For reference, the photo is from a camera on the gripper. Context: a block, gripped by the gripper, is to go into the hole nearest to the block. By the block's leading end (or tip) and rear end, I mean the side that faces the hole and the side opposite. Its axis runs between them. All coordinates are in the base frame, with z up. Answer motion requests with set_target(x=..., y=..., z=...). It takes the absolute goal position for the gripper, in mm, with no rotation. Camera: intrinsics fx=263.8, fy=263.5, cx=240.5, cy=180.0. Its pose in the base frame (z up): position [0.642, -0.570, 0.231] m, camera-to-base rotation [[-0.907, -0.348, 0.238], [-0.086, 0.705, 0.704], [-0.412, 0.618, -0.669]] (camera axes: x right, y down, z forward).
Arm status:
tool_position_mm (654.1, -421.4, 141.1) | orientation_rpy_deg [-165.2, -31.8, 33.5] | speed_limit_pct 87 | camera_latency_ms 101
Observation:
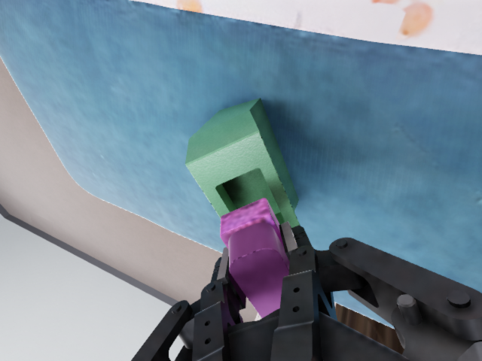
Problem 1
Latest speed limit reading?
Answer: 87%
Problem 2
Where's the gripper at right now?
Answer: (654.1, -421.4, 141.1)
